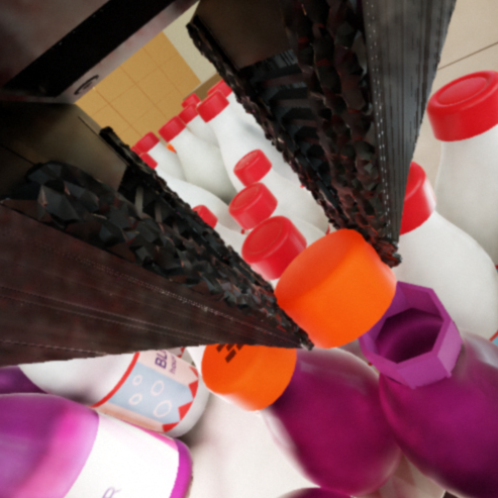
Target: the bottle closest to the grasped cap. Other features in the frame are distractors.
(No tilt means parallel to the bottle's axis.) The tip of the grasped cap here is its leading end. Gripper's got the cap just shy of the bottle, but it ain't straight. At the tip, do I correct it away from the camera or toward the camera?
Away
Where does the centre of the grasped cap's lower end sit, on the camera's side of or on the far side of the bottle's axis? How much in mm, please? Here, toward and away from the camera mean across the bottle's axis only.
far side, 9.6 mm
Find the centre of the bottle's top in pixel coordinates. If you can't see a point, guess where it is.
[398, 320]
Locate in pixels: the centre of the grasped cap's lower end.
[346, 302]
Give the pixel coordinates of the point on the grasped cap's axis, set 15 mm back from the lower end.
[313, 264]
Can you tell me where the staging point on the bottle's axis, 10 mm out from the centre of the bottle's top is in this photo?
[383, 300]
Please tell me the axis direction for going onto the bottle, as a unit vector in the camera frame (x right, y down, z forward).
[0.55, 0.64, 0.53]
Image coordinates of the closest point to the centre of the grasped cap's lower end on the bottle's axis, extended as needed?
[389, 308]
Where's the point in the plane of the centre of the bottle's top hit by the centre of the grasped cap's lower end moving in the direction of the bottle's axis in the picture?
[356, 313]
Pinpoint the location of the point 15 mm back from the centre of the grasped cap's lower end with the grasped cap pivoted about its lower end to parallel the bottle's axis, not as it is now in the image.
[320, 270]
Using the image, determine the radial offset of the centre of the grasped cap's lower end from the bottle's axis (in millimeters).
12.4 mm
